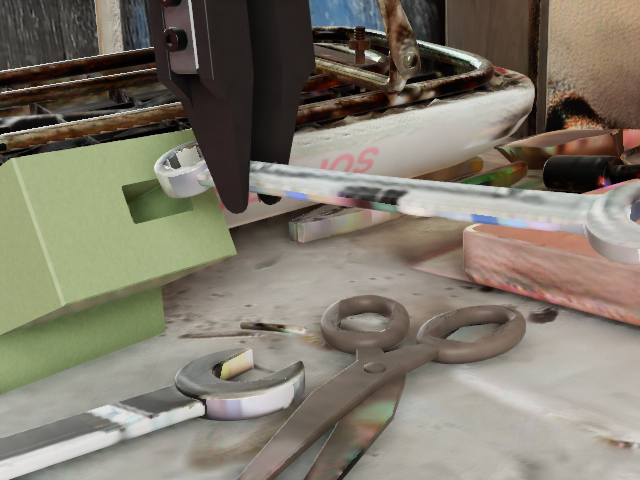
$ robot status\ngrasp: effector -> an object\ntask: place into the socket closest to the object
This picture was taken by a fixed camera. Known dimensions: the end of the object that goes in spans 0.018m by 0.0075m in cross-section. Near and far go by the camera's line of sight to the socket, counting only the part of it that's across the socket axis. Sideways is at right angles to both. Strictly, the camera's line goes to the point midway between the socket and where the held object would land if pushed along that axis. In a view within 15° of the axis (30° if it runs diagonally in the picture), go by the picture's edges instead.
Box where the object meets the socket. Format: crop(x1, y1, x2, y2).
crop(60, 0, 350, 290)
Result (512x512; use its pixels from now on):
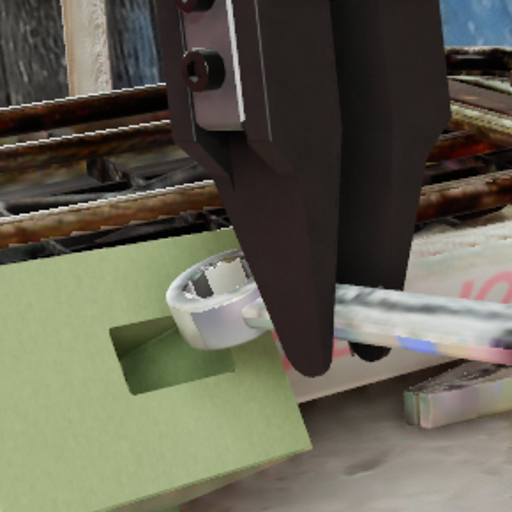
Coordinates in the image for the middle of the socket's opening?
[174, 349]
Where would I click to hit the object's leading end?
[190, 292]
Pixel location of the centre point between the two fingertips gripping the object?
[334, 376]
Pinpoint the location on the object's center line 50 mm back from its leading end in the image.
[437, 320]
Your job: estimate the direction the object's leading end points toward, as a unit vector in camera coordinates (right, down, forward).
[-0.77, -0.12, 0.63]
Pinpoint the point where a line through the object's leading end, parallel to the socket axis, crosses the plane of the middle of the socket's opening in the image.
[161, 309]
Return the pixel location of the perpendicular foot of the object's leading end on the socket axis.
[203, 334]
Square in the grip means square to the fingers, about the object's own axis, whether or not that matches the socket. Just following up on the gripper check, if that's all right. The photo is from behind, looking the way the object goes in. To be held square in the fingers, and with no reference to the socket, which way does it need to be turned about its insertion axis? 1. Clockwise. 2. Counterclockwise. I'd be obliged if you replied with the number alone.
1
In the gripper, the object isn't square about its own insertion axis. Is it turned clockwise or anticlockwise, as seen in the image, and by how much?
anticlockwise, 22°
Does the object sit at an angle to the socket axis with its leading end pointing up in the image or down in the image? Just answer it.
Up
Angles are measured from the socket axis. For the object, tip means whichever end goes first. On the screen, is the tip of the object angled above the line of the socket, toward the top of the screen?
Yes
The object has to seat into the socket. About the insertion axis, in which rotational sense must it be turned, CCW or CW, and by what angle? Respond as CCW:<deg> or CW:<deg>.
CW:23
